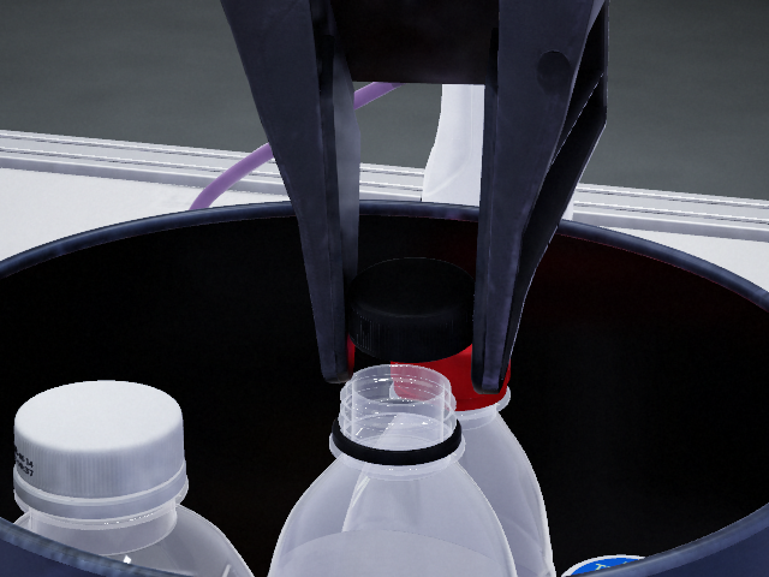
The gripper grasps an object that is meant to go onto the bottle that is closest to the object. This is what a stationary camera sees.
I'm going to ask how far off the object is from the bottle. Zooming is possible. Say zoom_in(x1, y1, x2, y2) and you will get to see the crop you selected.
zoom_in(290, 230, 530, 470)
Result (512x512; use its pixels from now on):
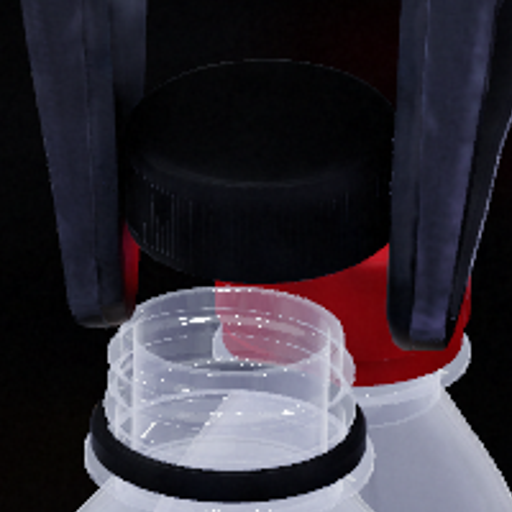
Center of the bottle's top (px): x=231, y=329
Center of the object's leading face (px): x=264, y=213
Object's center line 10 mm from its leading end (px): x=262, y=132
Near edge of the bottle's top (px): x=230, y=376
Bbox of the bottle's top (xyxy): [119, 284, 343, 376]
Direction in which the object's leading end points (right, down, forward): [0.03, 0.87, 0.49]
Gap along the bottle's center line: 15.2 mm
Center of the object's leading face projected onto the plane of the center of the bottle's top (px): x=261, y=341
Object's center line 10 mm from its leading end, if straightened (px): x=266, y=127

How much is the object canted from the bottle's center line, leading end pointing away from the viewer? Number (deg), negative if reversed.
8

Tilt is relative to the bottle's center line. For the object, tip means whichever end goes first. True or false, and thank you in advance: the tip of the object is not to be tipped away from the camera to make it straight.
True

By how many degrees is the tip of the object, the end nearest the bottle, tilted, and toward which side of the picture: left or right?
2° to the right

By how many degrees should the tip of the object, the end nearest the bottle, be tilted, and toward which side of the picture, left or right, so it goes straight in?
2° to the left

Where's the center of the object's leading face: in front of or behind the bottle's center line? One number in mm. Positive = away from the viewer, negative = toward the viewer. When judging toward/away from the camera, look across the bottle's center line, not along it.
-3.1

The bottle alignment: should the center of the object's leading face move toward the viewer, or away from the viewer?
Away
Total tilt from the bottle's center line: 8 degrees
